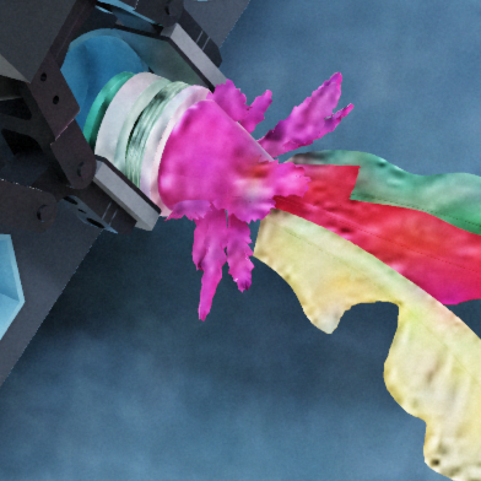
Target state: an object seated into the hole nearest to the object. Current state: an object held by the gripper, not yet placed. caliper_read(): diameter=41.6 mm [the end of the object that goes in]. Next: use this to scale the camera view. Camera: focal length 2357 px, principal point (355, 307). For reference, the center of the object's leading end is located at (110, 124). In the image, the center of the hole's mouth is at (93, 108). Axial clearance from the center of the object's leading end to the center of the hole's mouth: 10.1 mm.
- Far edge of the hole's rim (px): (139, 125)
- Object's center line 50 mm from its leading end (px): (249, 177)
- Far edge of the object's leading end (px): (133, 132)
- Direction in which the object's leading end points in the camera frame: [-0.88, -0.35, 0.33]
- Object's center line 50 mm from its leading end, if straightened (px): (227, 168)
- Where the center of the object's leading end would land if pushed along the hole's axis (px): (88, 115)
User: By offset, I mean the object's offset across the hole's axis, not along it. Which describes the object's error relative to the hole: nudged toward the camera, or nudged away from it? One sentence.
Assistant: It's nudged toward the camera.
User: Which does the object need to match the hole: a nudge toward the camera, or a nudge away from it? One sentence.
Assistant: It needs a nudge away from the camera.
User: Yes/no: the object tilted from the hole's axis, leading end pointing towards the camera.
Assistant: Yes
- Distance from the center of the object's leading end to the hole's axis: 2.8 mm
